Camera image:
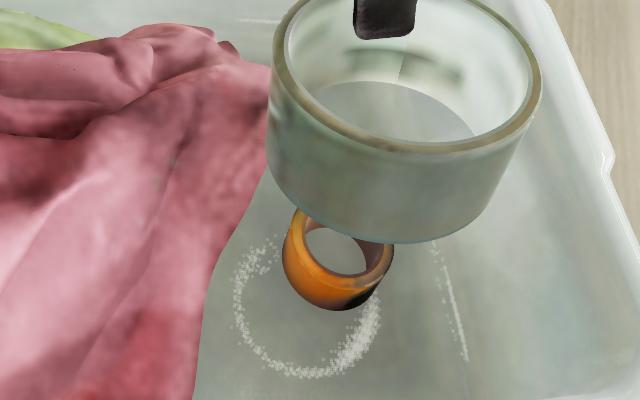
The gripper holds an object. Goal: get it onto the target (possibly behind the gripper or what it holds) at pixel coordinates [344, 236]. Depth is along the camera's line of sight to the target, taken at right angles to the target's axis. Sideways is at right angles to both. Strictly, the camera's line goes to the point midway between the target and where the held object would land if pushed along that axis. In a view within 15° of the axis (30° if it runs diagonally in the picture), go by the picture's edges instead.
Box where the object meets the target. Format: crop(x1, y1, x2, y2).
crop(240, 0, 610, 370)
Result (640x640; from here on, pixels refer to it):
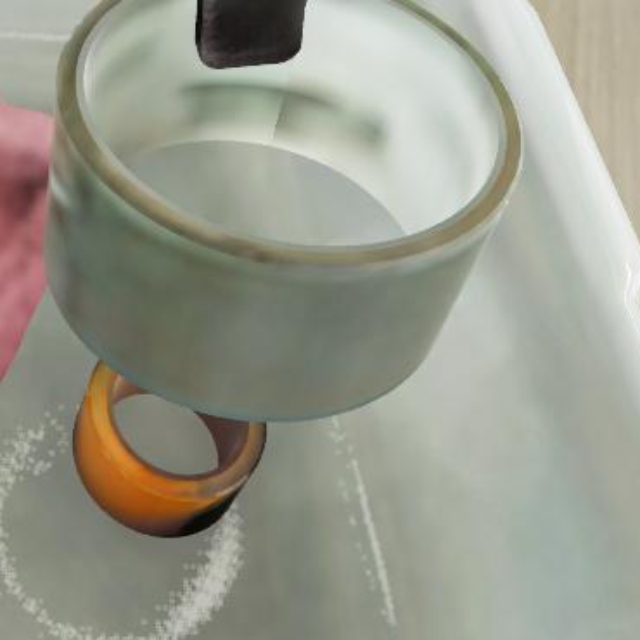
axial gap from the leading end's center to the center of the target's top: 46.3 mm

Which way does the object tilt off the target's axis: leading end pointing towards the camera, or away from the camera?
towards

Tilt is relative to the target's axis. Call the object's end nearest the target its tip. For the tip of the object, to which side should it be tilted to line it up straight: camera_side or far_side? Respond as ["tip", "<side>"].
["tip", "far_side"]
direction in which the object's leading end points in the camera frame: [-0.11, 0.61, 0.79]
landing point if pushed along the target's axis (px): (193, 369)

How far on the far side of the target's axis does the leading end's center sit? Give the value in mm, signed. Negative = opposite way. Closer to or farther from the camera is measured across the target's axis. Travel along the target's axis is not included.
12.1

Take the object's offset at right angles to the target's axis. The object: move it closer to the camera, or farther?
Closer
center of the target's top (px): (180, 409)
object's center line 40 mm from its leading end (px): (286, 118)
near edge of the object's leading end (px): (170, 409)
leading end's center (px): (246, 260)
